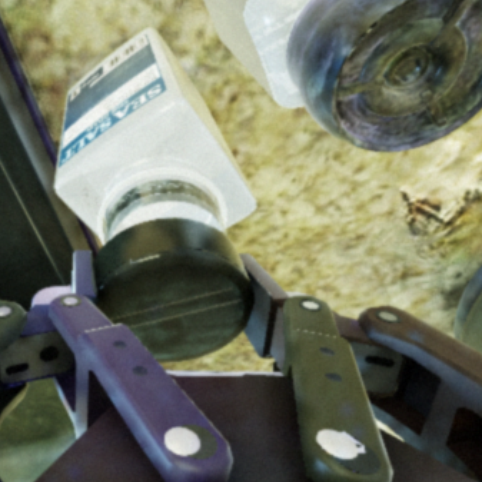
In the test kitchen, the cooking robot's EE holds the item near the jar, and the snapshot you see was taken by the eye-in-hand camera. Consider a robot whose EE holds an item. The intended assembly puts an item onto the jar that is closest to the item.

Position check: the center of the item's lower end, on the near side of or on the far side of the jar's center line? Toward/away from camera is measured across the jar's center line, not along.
near side
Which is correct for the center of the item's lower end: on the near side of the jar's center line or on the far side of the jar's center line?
near side
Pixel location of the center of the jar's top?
(166, 247)
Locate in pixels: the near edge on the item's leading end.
(152, 218)
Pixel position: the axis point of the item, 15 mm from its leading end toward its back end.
(170, 306)
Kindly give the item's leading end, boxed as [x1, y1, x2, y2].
[90, 216, 239, 323]
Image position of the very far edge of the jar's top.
(173, 289)
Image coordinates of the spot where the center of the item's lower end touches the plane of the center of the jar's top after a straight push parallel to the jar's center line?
(158, 244)
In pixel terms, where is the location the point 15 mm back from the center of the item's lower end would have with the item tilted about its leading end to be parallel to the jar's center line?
(169, 306)
